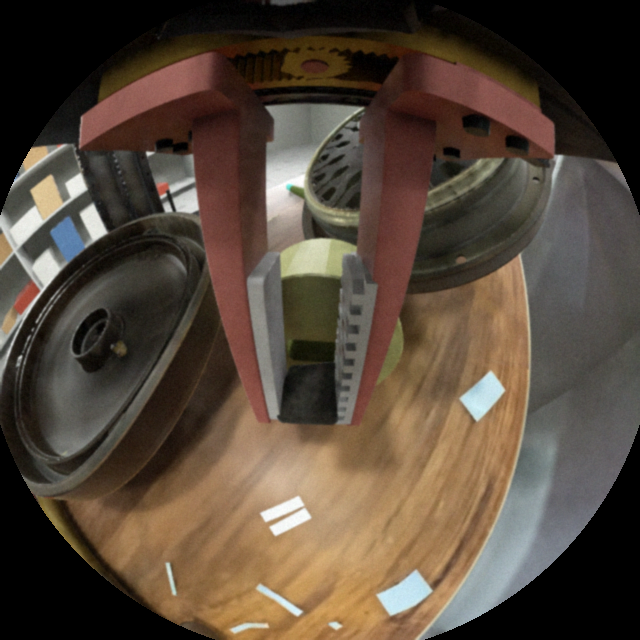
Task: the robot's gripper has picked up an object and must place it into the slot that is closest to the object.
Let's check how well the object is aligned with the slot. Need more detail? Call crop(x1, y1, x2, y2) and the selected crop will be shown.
crop(260, 290, 420, 450)
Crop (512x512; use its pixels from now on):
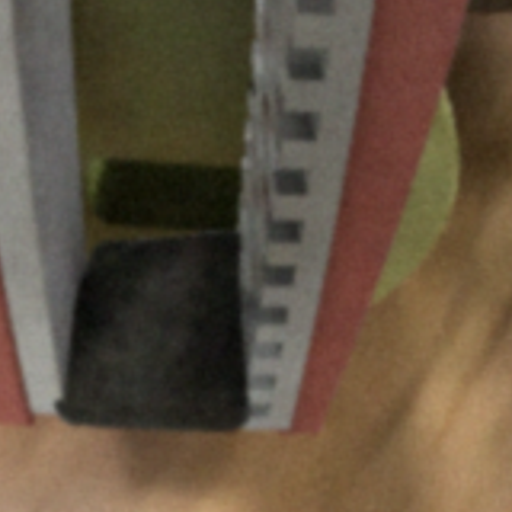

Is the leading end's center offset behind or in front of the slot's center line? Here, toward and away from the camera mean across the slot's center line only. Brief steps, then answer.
Leading end at [170, 244], slot at [183, 198]
Gap along the axis ≈ 8.2 mm
Pushed straight in, it lands at [179, 187]
Its miss has a component of 10.2 px toward the viewer
Scale that way ≈ 6.38 px/mm
Offset = 10.2 / 6.38 = 1.6 mm
Answer: in front

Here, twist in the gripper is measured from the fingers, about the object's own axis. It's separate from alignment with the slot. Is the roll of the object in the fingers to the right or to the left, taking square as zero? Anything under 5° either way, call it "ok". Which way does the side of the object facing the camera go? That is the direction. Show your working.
Across its leading end, its midline runs from [95, 245] to [248, 242]
Square in the fingers, that would run from [94, 237] to [247, 250]
So it's rolled about 9° to the left
Answer: left

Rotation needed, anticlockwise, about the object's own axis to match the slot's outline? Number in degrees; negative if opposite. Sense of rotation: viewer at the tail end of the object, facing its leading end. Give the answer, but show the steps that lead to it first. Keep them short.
Across its leading end, its midline runs from [95, 245] to [248, 242]
Matched to the slot, that would run from [94, 238] to [248, 249]
So it's rolled about 8° anticlockwise
Answer: -8

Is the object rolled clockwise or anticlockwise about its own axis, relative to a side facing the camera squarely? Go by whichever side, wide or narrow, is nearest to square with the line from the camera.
anticlockwise

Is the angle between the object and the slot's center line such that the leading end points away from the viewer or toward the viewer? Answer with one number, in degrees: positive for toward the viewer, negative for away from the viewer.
-6

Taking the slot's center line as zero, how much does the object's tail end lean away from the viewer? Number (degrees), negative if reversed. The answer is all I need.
-6

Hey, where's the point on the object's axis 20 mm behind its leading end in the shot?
[144, 408]

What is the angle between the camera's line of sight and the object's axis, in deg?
44°
